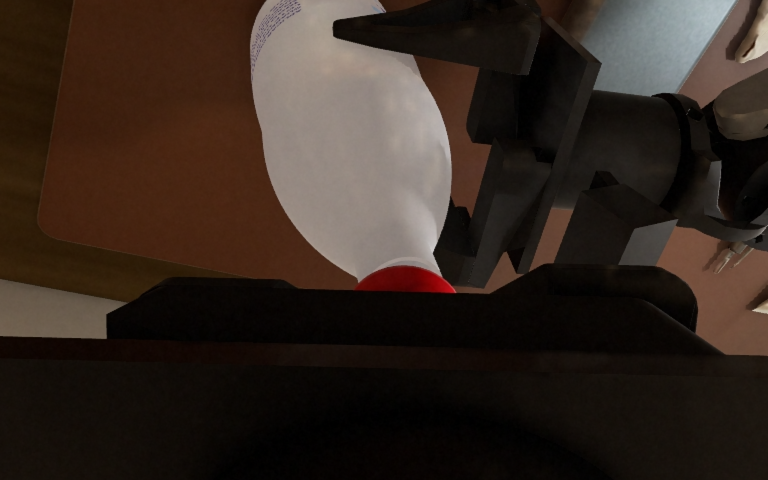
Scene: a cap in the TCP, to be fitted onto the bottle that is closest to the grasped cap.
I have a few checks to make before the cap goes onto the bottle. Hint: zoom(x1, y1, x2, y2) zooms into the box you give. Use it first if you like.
zoom(230, 180, 490, 440)
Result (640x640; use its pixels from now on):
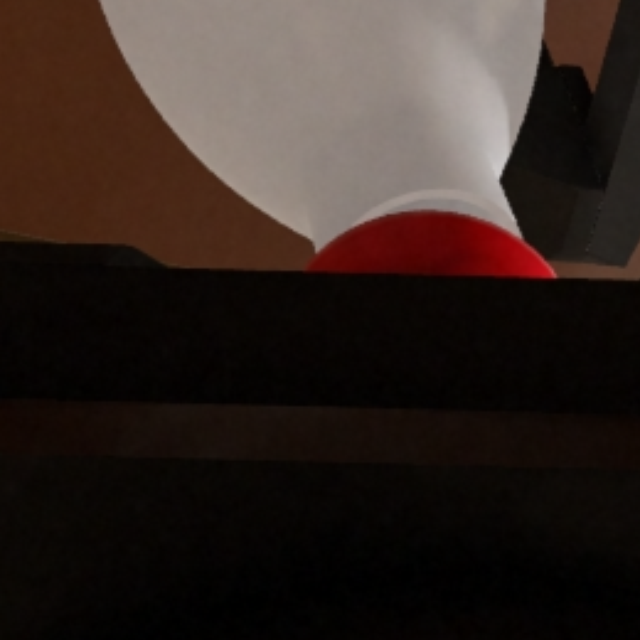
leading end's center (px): [427, 340]
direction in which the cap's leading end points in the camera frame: [0.03, -0.40, 0.92]
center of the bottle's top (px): [426, 273]
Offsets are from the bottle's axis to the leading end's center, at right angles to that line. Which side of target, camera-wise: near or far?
Near.
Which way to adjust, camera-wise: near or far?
Far.
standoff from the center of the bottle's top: 0.0210 m
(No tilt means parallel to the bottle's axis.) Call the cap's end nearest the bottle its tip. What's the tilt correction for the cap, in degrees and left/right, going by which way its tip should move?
9° left
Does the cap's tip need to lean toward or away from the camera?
It needs to lean toward the camera.
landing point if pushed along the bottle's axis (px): [390, 221]
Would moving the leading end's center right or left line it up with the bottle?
right
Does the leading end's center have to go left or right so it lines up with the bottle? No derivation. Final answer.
right
